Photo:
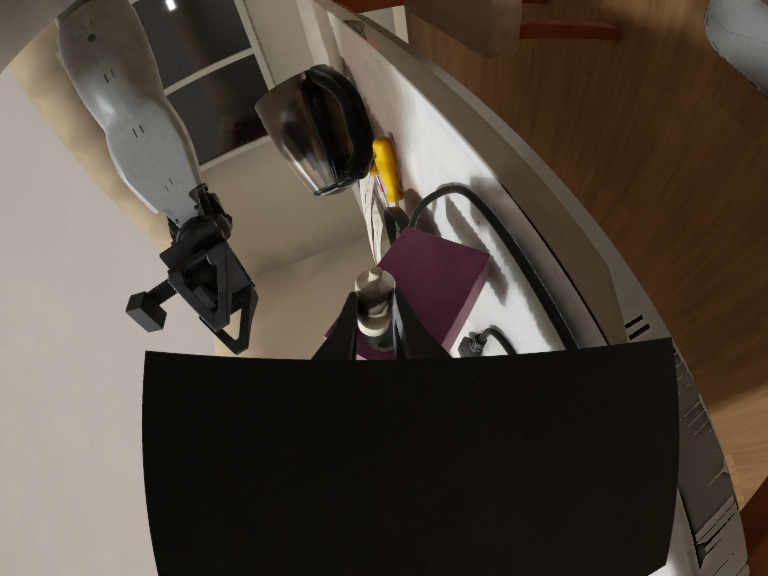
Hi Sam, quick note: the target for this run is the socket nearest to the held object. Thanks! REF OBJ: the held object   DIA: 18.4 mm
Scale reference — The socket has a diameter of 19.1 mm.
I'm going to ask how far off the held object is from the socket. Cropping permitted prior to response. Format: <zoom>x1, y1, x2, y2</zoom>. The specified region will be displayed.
<zoom>320, 260, 460, 400</zoom>
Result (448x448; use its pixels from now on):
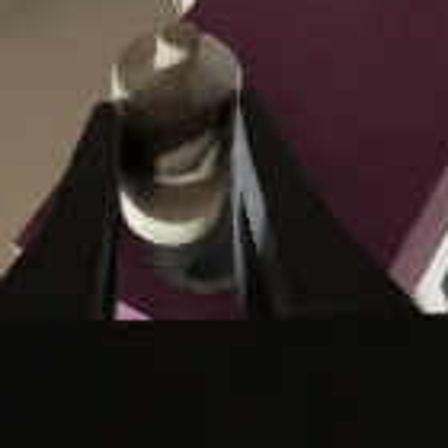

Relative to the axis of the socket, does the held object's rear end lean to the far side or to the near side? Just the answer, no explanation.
far side

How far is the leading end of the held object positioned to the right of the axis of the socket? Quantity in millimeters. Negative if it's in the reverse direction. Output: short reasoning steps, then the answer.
Leading end at (170, 209), socket at (211, 230)
Gap along the axis ≈ 8.9 mm
Pushed straight in, it lands at (180, 234)
Its miss has a component of 29.8 px left
Scale that way ≈ 5.84 px/mm
Offset = 29.8 / 5.84 = 5.1 mm
Answer: -5.1

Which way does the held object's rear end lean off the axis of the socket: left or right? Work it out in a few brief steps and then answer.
Leading end at (170, 209)
30 mm back along its center line: (177, 79)
If it were straight, that would be at (128, 105)
The difference has a component of 55.0 px right
At about 7.0 px/mm, that's 55.0 / 7.0 = 7.9 mm
Its rear end leans asin(7.9 / 30) = 15° that way, so its leading end points left
Answer: right
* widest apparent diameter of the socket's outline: 113 px
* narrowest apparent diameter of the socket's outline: 97 px
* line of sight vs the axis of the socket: 30 degrees
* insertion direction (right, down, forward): [0.17, 0.58, 0.80]
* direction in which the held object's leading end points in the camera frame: [-0.06, 0.70, 0.71]
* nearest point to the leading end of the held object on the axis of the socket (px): (201, 204)
